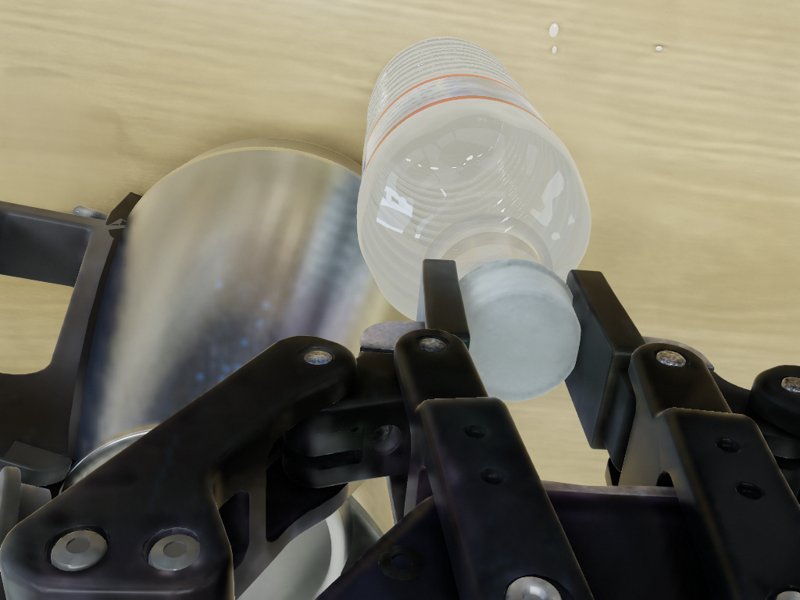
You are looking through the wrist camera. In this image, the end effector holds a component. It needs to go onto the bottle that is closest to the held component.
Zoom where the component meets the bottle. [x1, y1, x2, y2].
[360, 210, 590, 440]
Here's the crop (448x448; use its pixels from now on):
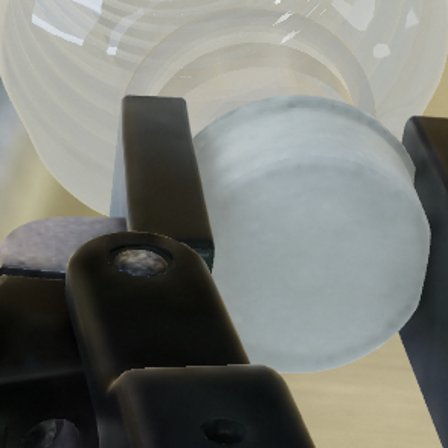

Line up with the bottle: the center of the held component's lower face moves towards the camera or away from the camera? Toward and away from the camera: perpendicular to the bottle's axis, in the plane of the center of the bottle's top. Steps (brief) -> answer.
Leading end at (288, 215), bottle at (258, 172)
Gap along the axis ≈ 6.1 mm
Pushed straight on, it lands at (281, 190)
Its miss has a component of 23.7 px away from the camera
Scale that way ≈ 7.9 px/mm
Offset = 23.7 / 7.9 = 3.0 mm
Answer: towards

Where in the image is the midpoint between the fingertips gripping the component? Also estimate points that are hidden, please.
(281, 185)

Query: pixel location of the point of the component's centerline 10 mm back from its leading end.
(302, 260)

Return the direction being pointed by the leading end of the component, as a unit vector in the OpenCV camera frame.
[-0.02, -0.44, 0.90]

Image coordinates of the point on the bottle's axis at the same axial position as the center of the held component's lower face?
(264, 196)

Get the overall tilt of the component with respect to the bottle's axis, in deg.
1
